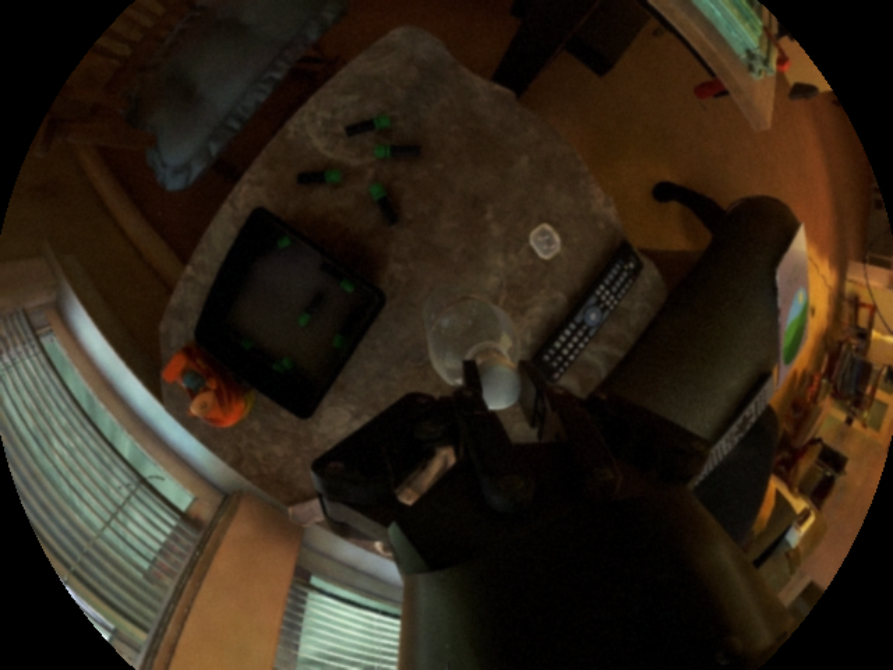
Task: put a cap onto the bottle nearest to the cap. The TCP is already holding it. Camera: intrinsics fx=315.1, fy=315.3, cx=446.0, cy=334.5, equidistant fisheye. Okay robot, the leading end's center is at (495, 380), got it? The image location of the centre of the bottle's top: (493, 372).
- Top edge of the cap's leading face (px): (496, 357)
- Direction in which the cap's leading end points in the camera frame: [-0.01, -0.22, 0.98]
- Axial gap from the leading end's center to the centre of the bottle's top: 2.9 mm
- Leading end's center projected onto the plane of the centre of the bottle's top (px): (494, 378)
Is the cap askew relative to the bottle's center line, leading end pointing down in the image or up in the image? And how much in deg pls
2 degrees down
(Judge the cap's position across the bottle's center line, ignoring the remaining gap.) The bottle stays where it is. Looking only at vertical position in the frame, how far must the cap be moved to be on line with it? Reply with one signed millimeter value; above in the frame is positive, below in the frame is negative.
+3.5 mm
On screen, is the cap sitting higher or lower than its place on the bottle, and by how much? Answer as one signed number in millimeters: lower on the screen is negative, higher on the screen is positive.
-3.5 mm
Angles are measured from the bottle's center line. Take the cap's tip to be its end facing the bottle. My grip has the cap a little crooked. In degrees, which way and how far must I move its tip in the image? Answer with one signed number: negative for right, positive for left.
6°
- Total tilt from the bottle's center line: 6 degrees
